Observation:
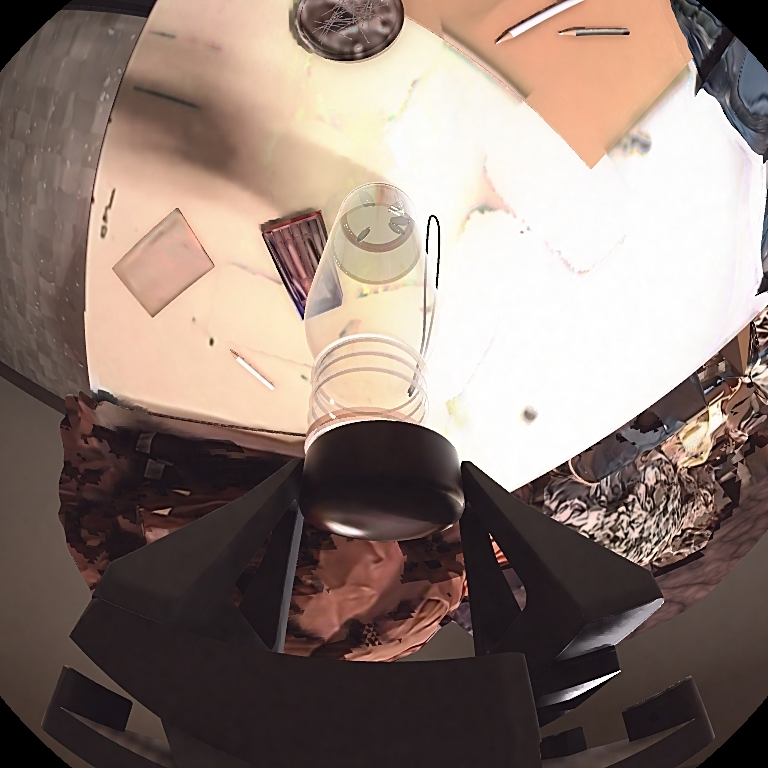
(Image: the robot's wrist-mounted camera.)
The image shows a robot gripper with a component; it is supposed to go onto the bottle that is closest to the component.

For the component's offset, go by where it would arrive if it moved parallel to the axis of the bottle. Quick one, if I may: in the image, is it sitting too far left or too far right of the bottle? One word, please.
right
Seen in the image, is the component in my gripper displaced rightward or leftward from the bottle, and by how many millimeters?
Rightward, 5.5 mm
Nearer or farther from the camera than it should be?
nearer
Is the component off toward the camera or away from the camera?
toward the camera
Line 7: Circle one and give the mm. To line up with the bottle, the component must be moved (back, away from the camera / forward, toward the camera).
Back, away from the camera, 2.8 mm
